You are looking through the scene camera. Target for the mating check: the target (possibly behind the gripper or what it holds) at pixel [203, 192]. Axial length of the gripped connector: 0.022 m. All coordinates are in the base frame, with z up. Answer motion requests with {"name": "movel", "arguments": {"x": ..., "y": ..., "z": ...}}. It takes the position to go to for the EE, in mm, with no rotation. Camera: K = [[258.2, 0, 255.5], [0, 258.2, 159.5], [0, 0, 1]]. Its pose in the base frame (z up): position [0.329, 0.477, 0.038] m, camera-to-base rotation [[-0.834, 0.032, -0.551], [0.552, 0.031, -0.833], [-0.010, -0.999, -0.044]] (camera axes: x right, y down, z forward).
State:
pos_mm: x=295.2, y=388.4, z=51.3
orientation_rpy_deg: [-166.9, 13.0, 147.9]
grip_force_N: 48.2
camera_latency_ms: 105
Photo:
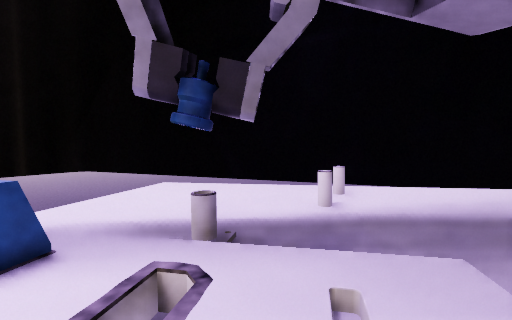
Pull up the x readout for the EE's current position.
295.2
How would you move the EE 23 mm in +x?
{"name": "movel", "arguments": {"x": 318.2, "y": 388.4, "z": 51.3}}
